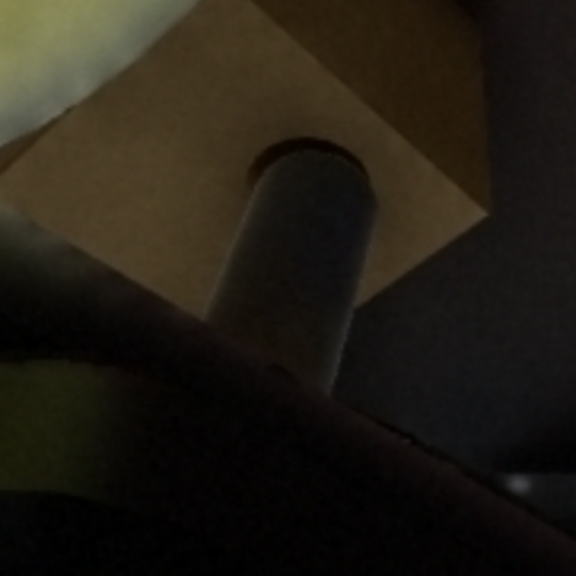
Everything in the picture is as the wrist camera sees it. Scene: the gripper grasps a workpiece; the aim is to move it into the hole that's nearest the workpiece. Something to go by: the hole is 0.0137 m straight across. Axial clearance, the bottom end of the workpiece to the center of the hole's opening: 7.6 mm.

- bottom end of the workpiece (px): [318, 201]
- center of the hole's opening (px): [308, 190]
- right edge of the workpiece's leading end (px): [380, 213]
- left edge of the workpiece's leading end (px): [256, 189]
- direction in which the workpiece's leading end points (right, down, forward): [0.16, -0.61, 0.77]
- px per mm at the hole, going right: 9.3
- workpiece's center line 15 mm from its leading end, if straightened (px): [309, 297]
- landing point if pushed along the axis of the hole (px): [322, 158]

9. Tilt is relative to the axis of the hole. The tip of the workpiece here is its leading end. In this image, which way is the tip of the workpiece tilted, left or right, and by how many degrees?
Right, 8 degrees

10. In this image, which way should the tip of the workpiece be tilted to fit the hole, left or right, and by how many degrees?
Left, 8 degrees

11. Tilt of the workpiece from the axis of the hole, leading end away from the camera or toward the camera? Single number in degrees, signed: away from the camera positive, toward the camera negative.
1

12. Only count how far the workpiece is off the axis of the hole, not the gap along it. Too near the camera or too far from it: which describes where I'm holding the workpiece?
Too near the camera.

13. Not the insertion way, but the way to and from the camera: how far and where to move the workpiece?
4.4 mm farther from the camera
